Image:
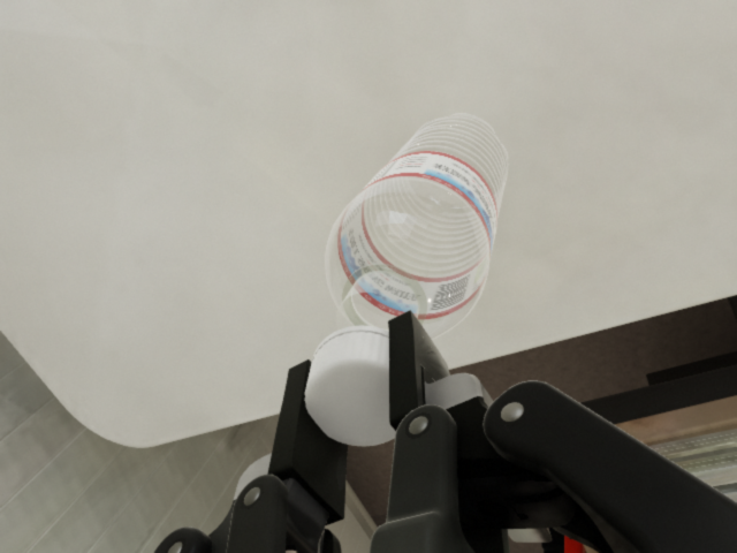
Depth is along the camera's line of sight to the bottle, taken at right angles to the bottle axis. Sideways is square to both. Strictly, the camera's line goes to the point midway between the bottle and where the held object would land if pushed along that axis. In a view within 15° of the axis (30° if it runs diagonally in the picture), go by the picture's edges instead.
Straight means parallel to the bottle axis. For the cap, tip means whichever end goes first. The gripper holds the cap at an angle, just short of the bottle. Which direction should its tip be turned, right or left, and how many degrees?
Right, 11 degrees
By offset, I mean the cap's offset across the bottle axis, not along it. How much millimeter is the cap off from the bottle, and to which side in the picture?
3.5 mm to the right
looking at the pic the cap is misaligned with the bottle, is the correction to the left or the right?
to the left
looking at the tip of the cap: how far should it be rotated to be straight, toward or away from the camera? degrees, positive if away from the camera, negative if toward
-7°
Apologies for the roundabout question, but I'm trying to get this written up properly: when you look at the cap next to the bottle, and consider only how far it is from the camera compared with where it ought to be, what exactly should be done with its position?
Move it farther from the camera
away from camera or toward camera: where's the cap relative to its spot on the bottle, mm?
toward camera, 4.8 mm
